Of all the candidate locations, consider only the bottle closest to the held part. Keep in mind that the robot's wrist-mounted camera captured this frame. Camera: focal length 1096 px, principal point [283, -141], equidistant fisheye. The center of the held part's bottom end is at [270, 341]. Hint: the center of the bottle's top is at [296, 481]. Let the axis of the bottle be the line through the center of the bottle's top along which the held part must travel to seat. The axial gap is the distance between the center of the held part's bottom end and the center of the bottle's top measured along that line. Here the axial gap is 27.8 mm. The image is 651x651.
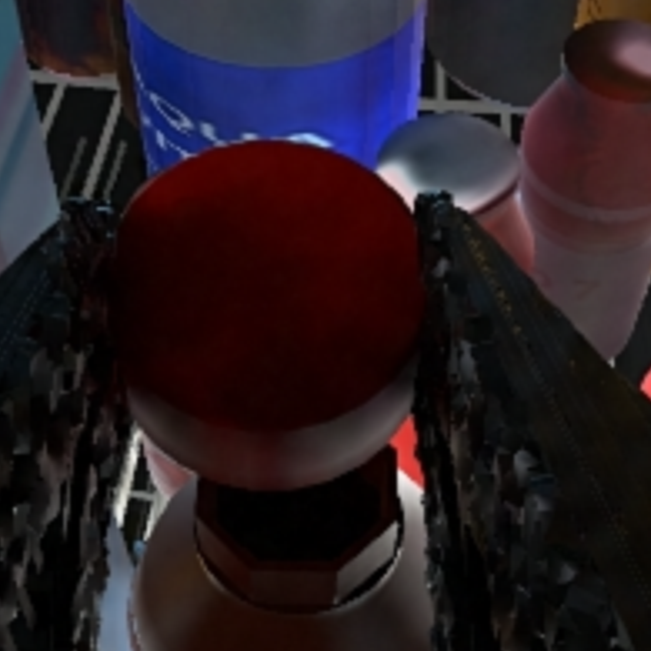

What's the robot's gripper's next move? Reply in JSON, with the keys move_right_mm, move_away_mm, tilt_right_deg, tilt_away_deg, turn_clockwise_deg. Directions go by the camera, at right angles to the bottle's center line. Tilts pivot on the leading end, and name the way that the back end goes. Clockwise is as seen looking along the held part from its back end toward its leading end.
{"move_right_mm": 2.3, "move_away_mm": -1.8, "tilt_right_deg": 0, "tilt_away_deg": 12, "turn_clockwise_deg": 0}

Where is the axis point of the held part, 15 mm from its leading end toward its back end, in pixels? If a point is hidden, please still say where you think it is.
[267, 276]

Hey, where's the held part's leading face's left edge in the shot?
[112, 342]

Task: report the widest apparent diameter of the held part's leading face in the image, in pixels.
315 px

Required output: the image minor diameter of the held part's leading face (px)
281 px

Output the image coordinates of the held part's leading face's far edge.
[266, 206]

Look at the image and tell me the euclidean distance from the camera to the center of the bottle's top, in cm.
13.3 cm

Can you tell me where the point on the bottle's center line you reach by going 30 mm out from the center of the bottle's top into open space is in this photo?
[294, 343]

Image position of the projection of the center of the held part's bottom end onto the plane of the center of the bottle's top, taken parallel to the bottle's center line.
[276, 468]
